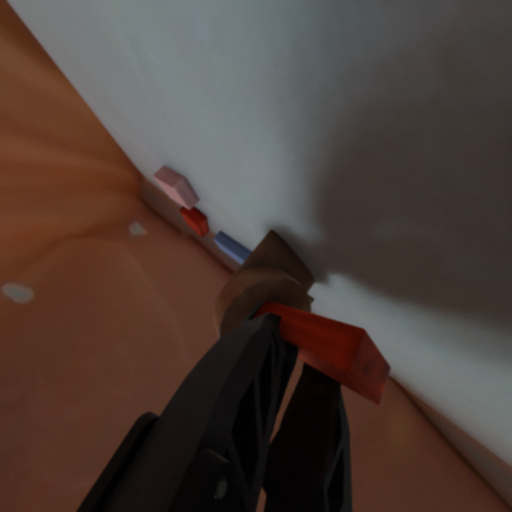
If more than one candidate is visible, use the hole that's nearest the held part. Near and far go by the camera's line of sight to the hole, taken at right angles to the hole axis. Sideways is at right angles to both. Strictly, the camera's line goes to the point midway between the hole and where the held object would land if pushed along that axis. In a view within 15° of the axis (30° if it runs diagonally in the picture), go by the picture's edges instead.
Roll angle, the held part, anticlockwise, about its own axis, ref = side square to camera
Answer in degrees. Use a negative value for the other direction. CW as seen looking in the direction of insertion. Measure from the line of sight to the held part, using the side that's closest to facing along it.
-17
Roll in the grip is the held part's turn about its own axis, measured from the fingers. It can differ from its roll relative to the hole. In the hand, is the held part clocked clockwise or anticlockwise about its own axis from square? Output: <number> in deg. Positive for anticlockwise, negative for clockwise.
+2
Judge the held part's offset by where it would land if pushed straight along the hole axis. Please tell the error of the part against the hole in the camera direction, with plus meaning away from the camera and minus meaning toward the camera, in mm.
-2.8 mm
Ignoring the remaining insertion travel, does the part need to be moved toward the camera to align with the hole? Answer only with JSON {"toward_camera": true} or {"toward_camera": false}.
{"toward_camera": false}
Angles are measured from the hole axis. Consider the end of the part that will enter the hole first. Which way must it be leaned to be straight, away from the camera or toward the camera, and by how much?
Toward the camera, 10°
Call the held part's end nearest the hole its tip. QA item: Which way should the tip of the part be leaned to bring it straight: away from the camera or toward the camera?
The tip should be leaned 10° toward the camera.
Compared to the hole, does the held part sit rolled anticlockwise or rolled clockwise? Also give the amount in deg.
clockwise, 8°
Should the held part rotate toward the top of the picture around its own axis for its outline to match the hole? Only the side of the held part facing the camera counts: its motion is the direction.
no
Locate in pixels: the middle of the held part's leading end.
(271, 323)
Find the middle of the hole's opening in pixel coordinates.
(269, 324)
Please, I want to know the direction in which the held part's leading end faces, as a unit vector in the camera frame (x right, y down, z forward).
[-0.54, 0.02, 0.84]
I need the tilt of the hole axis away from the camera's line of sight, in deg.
45°
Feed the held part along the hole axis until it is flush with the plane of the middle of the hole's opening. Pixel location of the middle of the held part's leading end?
(268, 320)
